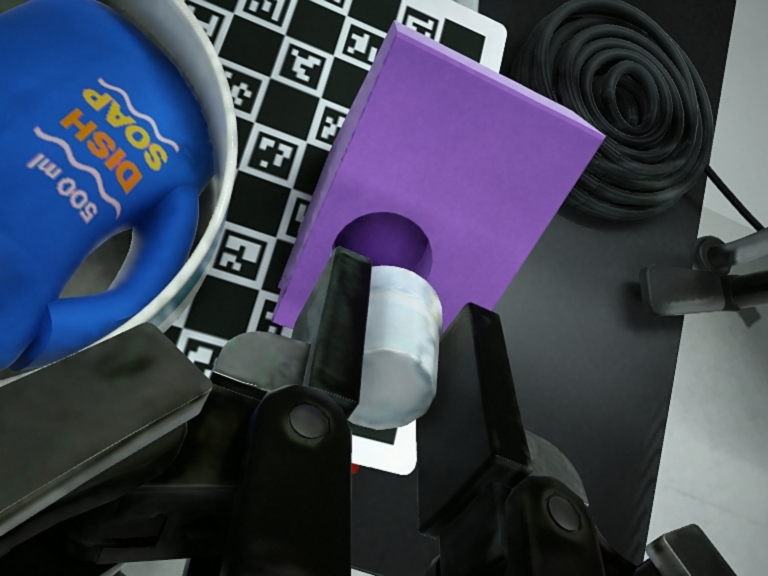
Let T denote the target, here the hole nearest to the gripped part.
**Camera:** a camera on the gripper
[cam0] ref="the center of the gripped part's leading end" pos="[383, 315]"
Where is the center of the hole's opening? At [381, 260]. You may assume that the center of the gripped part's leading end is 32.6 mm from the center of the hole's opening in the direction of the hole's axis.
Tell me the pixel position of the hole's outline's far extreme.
[382, 304]
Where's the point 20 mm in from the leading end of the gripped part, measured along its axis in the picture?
[382, 377]
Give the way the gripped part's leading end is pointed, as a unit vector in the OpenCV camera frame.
[0.00, -0.51, 0.86]
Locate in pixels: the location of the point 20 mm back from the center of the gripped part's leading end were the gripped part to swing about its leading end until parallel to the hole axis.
[384, 375]
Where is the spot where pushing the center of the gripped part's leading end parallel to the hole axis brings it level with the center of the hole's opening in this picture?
[382, 248]
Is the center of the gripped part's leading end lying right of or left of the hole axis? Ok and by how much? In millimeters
right, 0.3 mm
